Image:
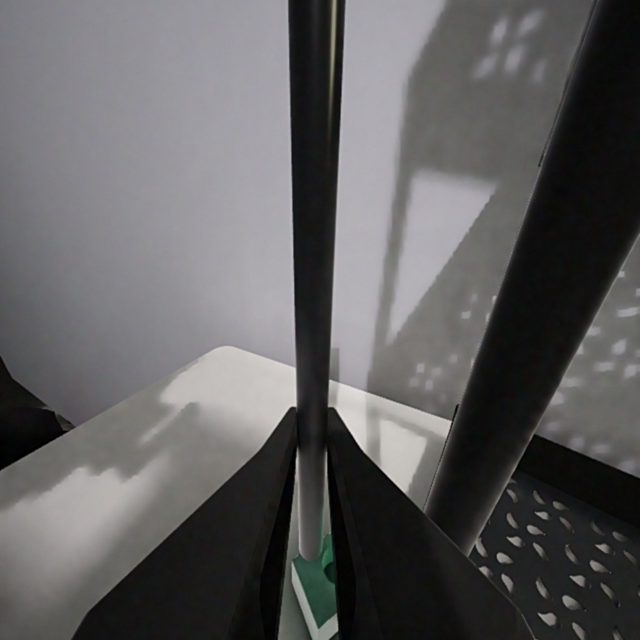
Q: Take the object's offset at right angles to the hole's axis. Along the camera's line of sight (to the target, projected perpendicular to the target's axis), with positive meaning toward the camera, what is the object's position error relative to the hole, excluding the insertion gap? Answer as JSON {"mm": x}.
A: {"mm": 2.8}

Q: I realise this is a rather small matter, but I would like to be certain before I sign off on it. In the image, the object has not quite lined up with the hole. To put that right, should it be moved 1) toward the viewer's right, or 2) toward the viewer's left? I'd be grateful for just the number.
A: 1
